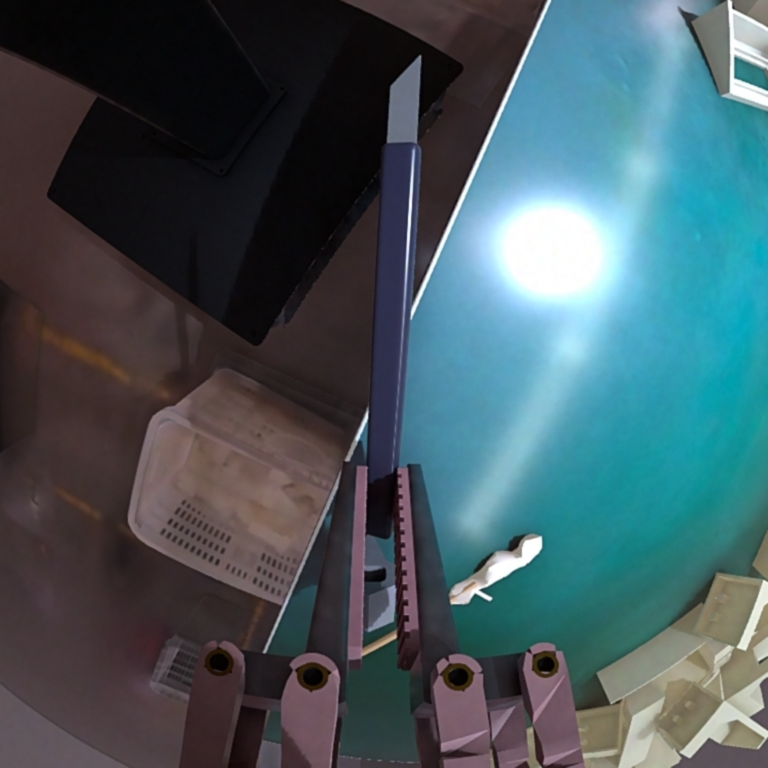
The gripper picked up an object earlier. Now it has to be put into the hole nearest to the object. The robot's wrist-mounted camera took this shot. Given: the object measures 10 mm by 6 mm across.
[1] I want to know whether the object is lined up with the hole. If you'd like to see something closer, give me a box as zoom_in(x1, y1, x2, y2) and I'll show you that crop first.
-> zoom_in(280, 460, 440, 620)
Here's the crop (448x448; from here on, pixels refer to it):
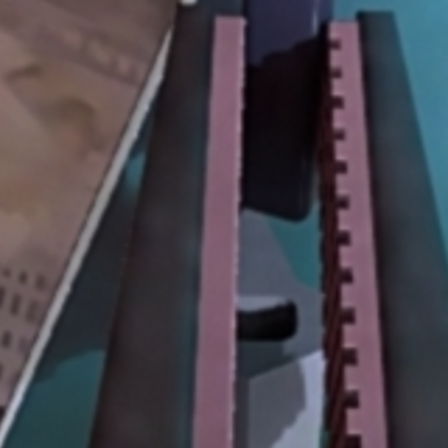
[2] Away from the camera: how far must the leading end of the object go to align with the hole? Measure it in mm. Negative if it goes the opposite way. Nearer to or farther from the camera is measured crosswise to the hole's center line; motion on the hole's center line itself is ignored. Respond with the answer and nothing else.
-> 0.1
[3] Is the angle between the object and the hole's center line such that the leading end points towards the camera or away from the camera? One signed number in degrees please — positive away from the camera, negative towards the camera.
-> 2
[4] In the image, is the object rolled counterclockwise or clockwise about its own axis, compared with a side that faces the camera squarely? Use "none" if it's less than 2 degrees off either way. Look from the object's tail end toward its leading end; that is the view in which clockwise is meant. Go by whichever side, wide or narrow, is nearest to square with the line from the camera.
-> Clockwise
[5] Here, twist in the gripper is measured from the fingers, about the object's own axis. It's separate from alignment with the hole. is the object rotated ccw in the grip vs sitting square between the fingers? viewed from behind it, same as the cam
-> no
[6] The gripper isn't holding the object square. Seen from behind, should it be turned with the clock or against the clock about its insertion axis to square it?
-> It should be turned against the clock.
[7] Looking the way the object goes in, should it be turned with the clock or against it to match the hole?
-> Against it
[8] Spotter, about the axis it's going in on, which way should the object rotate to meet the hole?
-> Counterclockwise
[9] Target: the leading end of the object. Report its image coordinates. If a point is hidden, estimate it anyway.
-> [274, 208]
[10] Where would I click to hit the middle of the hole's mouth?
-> [250, 318]
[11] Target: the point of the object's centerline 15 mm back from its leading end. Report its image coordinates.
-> [280, 112]
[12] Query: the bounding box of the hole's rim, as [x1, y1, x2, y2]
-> [201, 295, 298, 341]
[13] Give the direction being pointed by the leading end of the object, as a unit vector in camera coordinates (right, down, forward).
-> [-0.06, 0.95, 0.32]
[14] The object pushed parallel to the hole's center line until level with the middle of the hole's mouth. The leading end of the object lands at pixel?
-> [270, 319]
